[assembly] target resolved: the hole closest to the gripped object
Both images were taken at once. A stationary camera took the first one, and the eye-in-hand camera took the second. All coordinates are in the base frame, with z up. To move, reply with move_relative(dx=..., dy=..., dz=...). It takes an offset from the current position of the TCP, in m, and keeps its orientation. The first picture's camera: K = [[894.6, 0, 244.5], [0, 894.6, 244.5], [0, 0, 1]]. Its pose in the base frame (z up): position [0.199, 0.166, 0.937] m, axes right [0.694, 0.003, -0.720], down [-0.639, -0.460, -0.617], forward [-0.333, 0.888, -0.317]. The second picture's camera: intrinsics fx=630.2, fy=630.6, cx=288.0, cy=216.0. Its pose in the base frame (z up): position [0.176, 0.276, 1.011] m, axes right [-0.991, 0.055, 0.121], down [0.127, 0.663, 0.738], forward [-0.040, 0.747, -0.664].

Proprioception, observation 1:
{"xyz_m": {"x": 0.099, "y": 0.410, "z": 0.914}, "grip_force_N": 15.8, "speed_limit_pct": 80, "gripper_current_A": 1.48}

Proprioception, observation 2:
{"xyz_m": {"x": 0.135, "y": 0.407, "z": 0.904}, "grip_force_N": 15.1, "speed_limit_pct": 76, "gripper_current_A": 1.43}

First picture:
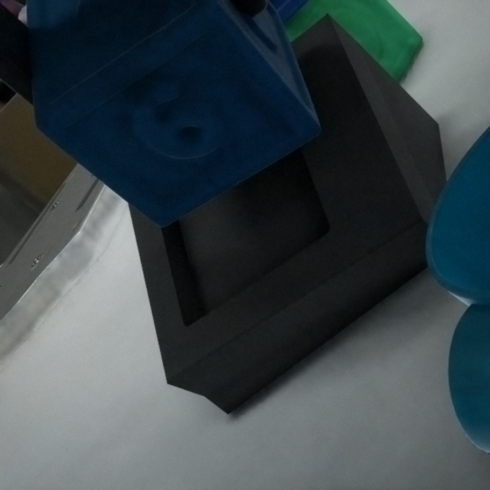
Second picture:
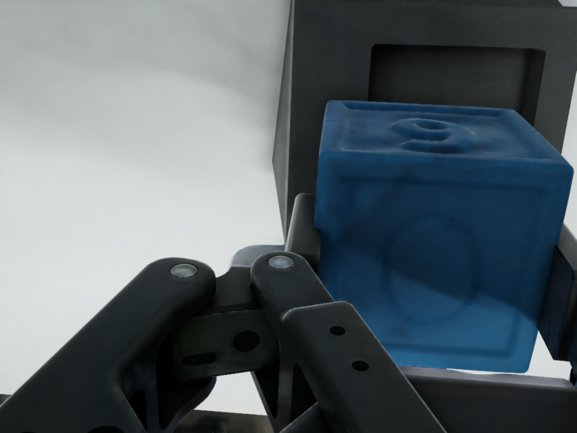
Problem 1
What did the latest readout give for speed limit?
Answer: 76%

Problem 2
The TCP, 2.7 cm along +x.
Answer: move_relative(dx=0.027, dy=0.000, dz=0.000)

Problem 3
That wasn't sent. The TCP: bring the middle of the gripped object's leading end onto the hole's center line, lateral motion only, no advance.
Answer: move_relative(dx=-0.018, dy=-0.011, dz=-0.005)
